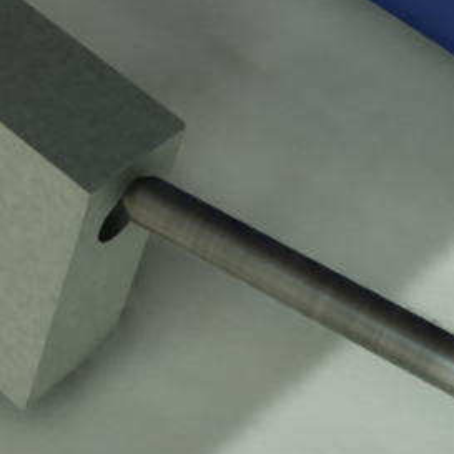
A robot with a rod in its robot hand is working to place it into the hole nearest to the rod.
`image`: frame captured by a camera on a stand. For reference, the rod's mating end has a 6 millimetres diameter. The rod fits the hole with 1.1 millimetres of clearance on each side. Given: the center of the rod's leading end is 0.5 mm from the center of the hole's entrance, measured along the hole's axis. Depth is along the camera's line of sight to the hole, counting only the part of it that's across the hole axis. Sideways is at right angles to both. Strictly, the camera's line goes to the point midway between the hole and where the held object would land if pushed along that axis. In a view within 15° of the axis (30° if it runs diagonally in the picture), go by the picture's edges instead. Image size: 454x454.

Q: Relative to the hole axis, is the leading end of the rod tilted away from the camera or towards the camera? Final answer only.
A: Towards
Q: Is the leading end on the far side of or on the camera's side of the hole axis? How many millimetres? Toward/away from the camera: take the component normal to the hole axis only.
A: Camera's side, 5 mm
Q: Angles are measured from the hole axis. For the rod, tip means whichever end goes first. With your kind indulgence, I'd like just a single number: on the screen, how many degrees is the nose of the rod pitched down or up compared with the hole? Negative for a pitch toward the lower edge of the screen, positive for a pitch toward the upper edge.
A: -9.8°
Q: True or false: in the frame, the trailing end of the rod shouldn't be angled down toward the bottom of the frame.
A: False
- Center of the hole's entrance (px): (121, 214)
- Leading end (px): (129, 191)
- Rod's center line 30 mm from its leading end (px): (361, 316)
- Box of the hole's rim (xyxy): [98, 186, 144, 242]
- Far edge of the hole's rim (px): (129, 221)
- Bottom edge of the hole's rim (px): (100, 242)
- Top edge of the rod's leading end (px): (140, 170)
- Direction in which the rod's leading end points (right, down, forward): [-0.86, -0.43, 0.26]
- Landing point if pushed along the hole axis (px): (125, 188)
